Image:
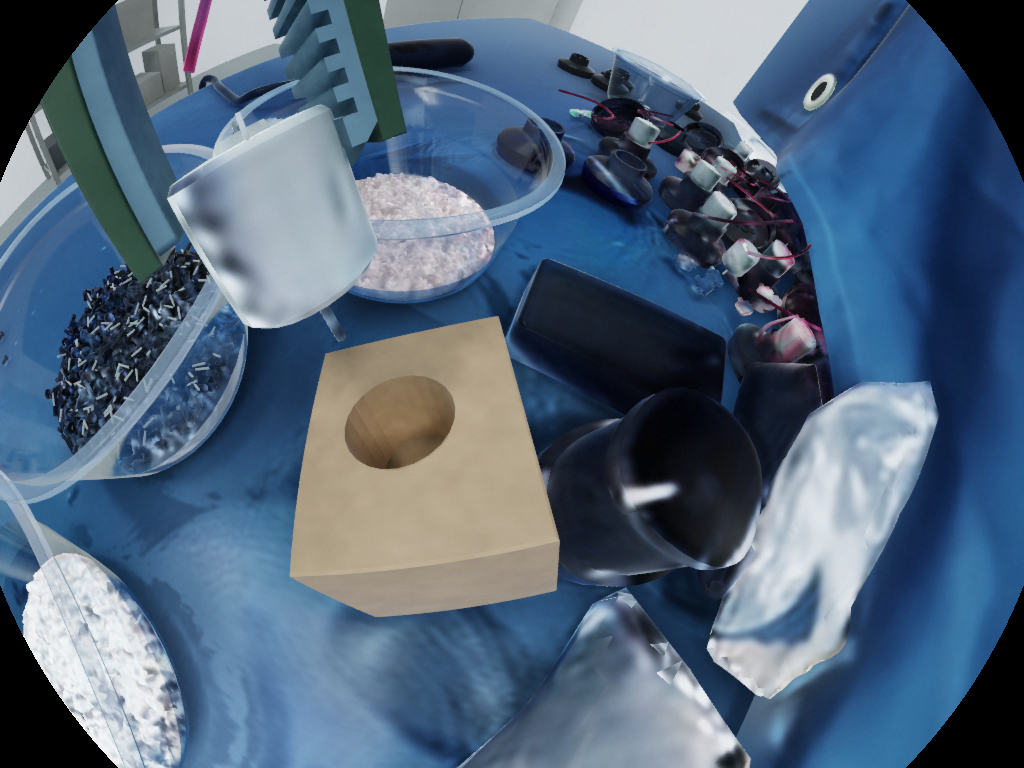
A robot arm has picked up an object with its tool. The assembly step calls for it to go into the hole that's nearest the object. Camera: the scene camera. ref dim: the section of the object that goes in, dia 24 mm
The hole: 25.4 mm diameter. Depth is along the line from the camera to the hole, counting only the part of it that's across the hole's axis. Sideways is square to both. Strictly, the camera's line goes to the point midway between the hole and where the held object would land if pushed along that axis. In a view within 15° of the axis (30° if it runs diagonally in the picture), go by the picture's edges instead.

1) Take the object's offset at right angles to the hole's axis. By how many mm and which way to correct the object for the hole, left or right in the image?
2.9 mm right

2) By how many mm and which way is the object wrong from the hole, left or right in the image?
2.9 mm left

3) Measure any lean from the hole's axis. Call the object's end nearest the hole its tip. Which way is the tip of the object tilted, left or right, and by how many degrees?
Right, 4 degrees

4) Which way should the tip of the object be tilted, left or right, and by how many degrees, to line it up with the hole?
Left, 4 degrees

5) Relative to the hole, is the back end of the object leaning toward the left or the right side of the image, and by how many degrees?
Toward the left side, 4 degrees

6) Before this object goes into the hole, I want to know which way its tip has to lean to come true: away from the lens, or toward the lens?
Toward the lens

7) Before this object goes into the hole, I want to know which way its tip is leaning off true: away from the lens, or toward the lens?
Away from the lens

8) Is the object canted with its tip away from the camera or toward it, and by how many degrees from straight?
Tip away from the camera, 2°
